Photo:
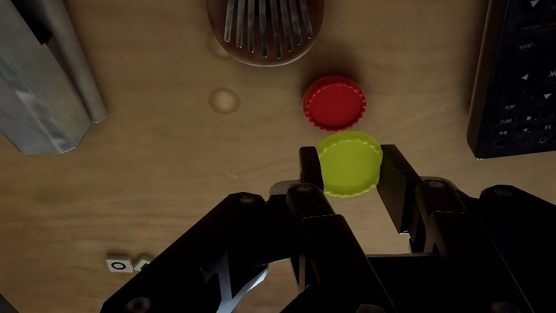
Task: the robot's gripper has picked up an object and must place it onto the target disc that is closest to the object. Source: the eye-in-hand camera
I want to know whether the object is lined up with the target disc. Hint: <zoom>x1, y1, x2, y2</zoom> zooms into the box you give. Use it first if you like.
<zoom>200, 0, 420, 220</zoom>
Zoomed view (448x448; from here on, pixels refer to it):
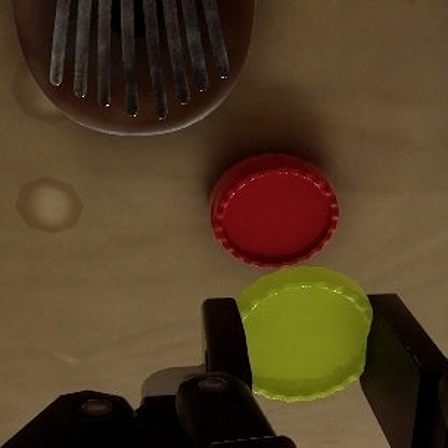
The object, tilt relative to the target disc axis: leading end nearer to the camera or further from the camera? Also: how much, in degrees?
6 deg further
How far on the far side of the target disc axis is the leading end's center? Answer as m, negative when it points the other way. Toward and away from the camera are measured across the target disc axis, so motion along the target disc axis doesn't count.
-0.0037
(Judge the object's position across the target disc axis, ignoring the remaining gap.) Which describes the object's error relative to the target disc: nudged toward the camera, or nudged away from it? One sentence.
It's nudged toward the camera.
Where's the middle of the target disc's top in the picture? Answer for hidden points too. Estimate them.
[276, 220]
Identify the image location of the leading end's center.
[298, 327]
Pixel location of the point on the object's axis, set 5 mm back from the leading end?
[301, 341]
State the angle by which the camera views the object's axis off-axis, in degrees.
37
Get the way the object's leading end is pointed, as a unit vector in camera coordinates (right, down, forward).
[-0.01, -0.58, 0.82]
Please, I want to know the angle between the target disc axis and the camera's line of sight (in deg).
36
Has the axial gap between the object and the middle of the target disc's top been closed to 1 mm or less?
No
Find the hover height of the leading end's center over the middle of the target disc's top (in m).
0.0447
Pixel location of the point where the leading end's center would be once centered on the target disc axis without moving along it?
[297, 340]
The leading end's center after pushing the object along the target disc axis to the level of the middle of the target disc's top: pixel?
[277, 208]
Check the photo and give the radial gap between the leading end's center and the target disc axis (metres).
0.0037
